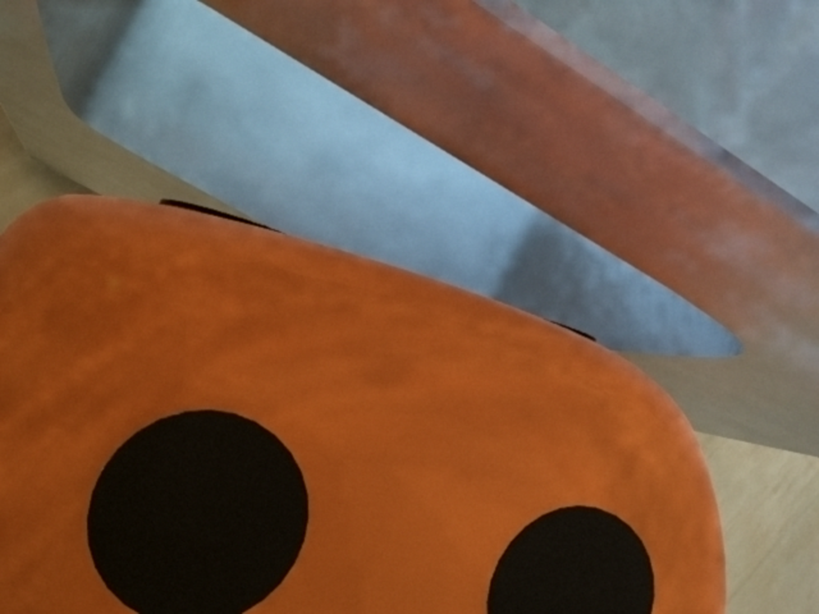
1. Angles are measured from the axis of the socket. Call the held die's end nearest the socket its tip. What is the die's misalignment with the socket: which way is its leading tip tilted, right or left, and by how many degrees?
Left, 10 degrees

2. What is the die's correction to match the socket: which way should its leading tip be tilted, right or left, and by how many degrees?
Right, 10 degrees

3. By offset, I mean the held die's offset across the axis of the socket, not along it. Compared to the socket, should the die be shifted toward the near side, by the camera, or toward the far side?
Toward the far side, 5.8 mm.

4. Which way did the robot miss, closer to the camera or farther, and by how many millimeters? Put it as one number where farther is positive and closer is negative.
-5.8 mm

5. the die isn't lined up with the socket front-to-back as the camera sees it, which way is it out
forward, toward the camera

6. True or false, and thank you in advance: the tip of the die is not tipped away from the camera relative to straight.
True

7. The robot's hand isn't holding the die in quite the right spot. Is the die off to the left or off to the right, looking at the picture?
It's off to the right.
